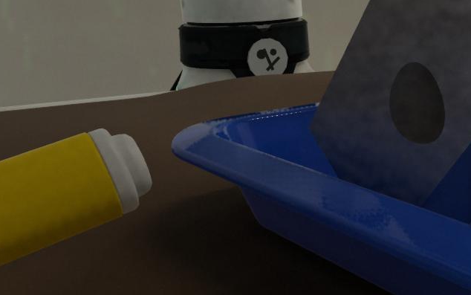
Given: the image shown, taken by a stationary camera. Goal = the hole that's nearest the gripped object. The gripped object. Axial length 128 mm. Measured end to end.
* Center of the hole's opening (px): (415, 105)
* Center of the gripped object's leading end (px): (141, 161)
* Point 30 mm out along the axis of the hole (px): (311, 125)
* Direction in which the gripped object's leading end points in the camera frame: [0.81, -0.37, 0.44]
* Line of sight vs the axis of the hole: 49°
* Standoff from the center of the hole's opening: 67 mm
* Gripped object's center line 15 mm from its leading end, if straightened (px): (51, 179)
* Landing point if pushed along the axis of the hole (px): (420, 106)
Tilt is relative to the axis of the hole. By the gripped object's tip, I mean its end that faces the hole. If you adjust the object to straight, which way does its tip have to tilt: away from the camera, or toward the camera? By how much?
Away from the camera, 9 degrees
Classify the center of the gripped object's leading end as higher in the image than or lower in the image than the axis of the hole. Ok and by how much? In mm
Lower, 1 mm
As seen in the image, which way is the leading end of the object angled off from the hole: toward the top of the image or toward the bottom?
top
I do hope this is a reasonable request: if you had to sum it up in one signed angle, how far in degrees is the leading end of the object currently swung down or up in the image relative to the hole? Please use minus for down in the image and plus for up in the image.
+10°
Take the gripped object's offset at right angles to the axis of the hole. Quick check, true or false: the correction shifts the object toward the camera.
False
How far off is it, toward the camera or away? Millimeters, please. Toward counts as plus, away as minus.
+2 mm
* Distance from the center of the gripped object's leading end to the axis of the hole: 2 mm
